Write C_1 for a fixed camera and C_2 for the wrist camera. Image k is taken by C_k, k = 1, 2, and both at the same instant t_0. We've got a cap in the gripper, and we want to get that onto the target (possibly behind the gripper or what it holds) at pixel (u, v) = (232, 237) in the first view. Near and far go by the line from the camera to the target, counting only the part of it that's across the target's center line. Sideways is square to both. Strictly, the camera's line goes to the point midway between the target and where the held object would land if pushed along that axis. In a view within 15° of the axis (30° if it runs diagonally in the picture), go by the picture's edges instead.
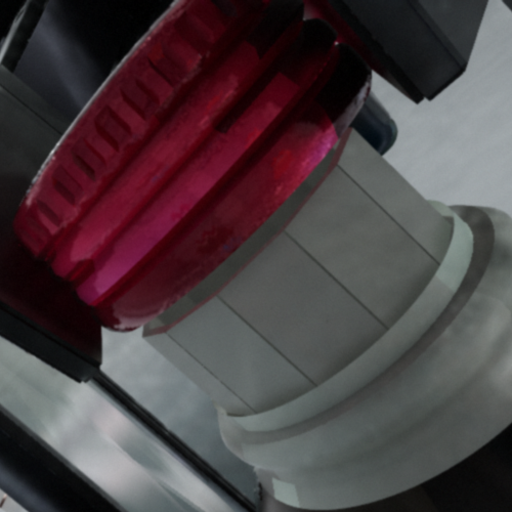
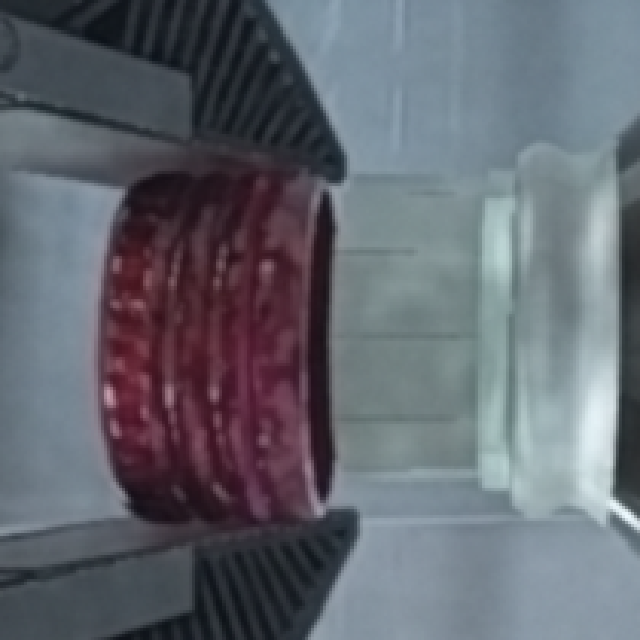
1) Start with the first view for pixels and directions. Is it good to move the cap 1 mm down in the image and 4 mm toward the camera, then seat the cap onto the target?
No. That move goes the wrong way. Shift the cap 1 mm down in the image and 4 mm away from the camera. Then slide it straight on.
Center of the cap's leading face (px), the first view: [228, 219]
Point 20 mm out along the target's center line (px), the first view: [114, 127]
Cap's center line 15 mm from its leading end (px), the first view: [136, 130]
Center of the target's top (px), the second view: [350, 327]
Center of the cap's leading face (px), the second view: [328, 345]
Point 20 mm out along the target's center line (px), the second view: [148, 326]
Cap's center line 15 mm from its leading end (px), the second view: [179, 347]
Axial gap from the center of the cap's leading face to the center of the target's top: 3 mm
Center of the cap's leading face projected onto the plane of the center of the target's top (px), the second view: [353, 345]
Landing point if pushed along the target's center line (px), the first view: [244, 234]
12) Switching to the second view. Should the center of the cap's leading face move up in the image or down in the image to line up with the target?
Up
